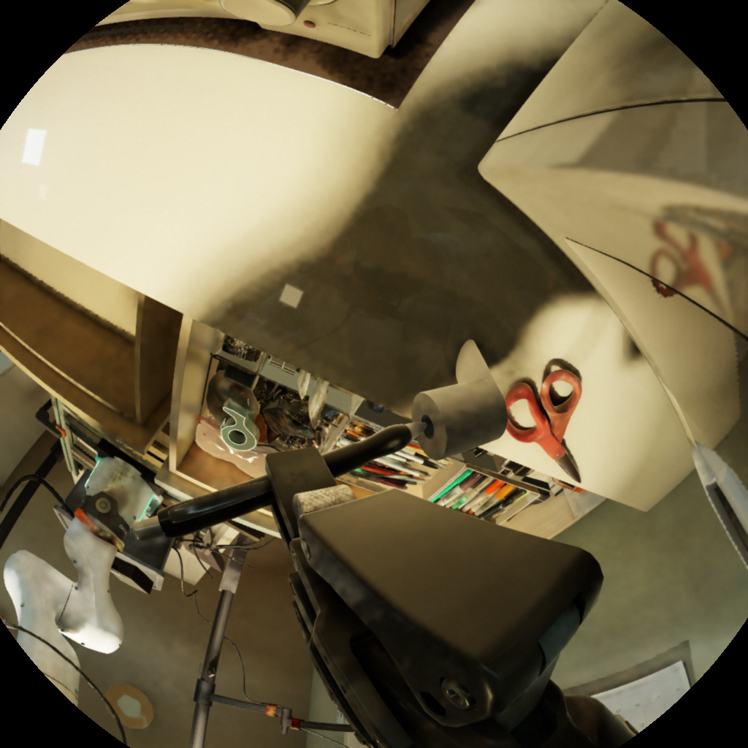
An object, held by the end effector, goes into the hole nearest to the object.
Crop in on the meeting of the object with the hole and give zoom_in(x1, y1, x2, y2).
zoom_in(360, 380, 460, 480)
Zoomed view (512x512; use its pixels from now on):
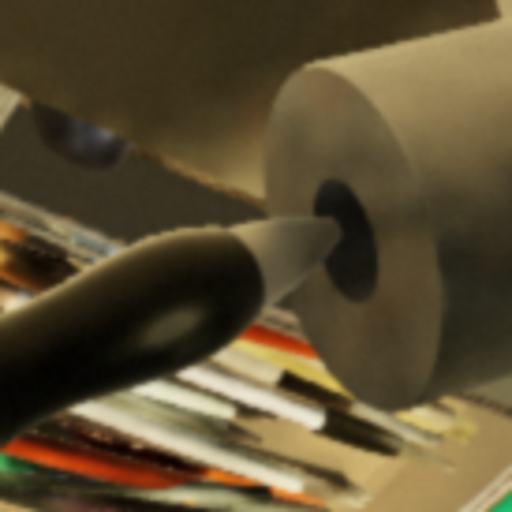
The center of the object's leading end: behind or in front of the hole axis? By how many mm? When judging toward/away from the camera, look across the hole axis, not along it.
0 mm
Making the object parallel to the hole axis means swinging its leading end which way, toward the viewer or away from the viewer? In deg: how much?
19.4° toward
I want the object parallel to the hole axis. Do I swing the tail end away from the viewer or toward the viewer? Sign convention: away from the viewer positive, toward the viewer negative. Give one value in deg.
19.4
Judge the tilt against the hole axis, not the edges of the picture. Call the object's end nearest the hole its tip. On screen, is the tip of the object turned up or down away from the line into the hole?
up
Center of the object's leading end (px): (334, 228)
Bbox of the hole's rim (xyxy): [313, 178, 377, 303]
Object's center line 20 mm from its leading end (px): (201, 288)
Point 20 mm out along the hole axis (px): (172, 288)
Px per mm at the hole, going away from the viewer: 4.2
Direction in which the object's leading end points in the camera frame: [0.76, -0.18, 0.63]
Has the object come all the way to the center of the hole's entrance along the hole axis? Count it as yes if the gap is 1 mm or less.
Yes
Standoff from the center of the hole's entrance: 1 mm
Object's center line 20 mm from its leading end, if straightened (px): (161, 274)
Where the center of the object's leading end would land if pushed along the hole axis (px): (339, 227)
